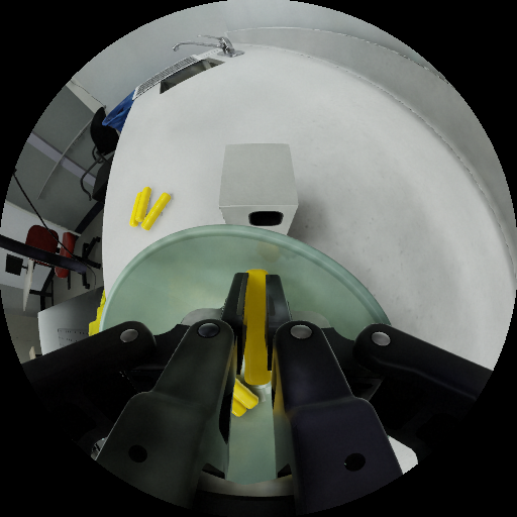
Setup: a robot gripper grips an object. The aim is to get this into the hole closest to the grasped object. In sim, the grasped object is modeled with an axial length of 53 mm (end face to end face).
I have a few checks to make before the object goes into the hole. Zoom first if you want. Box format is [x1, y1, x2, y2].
[140, 140, 350, 350]
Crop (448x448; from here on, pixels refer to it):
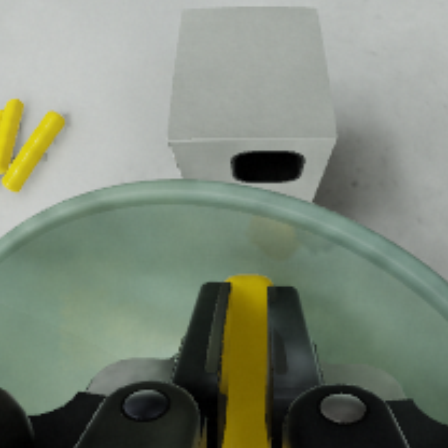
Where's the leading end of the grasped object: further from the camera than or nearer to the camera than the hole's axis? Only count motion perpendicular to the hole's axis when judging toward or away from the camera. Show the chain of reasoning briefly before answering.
Leading end at (247, 278), hole at (267, 168)
Gap along the axis ≈ 29.8 mm
Pushed straight in, it lands at (246, 159)
Its miss has a component of 9.7 px nearer to the camera
Scale that way ≈ 1.76 px/mm
Offset = 9.7 / 1.76 = 5.5 mm
Final answer: Nearer
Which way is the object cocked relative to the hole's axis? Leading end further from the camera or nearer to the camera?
Further
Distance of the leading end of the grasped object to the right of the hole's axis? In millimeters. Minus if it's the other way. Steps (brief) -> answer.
Leading end at (247, 278), hole at (267, 168)
Gap along the axis ≈ 29.8 mm
Pushed straight in, it lands at (246, 159)
Its miss has a component of 20.9 px to the left
Scale that way ≈ 3.94 px/mm
Offset = 20.9 / 3.94 = 5.3 mm
Final answer: -5.3
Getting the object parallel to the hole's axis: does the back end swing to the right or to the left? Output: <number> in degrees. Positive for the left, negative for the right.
0
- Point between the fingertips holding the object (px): (250, 330)
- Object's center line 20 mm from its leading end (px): (248, 368)
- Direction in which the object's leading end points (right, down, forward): [-0.01, -0.93, 0.37]
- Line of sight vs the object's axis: 72°
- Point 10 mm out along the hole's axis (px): (268, 203)
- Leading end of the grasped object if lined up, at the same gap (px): (270, 282)
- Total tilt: 8°
